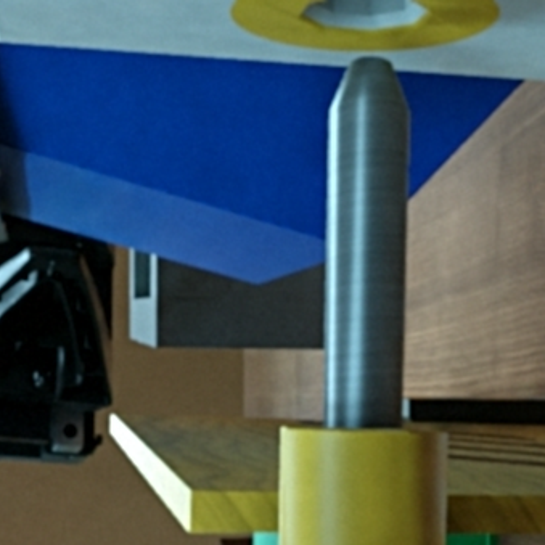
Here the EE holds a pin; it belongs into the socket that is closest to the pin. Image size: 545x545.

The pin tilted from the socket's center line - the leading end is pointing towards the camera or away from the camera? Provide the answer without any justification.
Away
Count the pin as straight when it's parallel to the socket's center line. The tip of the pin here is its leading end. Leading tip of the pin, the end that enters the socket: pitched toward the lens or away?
Away
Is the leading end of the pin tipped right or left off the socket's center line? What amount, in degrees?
0°
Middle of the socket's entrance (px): (364, 16)
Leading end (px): (370, 61)
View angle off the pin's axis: 74°
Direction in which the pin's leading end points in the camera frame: [0.02, -1.00, -0.06]
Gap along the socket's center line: 4 mm
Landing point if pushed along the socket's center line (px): (371, 22)
